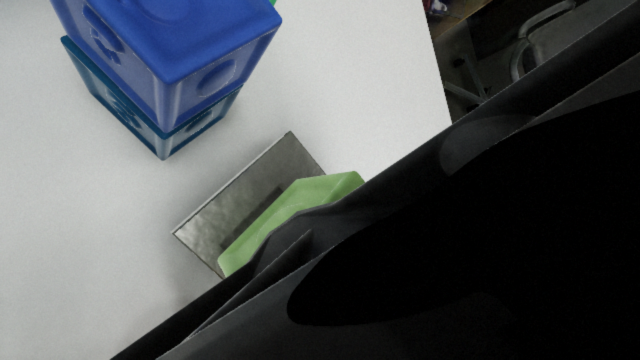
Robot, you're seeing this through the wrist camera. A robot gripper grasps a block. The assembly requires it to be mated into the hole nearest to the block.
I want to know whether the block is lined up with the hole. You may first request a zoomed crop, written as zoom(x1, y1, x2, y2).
zoom(150, 100, 400, 350)
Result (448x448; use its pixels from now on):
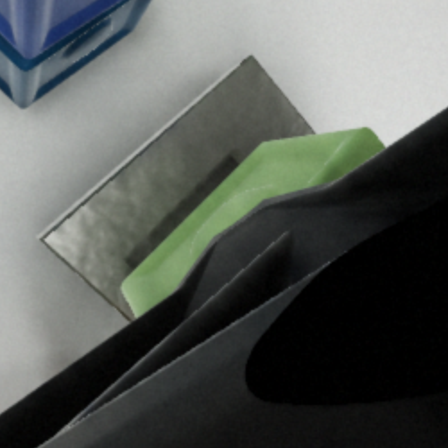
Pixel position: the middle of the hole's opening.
(236,251)
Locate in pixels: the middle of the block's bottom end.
(260,271)
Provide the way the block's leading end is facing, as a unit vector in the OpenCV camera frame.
[-0.46, 0.05, 0.88]
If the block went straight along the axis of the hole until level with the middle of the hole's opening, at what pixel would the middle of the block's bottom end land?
(214,261)
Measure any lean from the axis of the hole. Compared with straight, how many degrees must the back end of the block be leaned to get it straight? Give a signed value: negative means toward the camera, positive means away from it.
+3°
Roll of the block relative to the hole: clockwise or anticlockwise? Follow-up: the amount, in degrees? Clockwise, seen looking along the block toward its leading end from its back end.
anticlockwise, 1°
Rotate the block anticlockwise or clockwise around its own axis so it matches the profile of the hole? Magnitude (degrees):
clockwise, 1°
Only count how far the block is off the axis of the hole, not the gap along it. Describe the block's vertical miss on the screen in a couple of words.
Too far down
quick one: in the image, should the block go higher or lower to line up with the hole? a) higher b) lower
a
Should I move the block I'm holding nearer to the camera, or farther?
I should move it farther.
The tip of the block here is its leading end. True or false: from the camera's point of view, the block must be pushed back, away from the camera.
True
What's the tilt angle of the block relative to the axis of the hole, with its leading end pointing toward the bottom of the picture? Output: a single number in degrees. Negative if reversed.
-6
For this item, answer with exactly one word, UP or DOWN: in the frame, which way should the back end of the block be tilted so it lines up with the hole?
UP
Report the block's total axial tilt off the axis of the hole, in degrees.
7°
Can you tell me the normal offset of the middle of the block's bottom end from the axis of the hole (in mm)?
9.0 mm
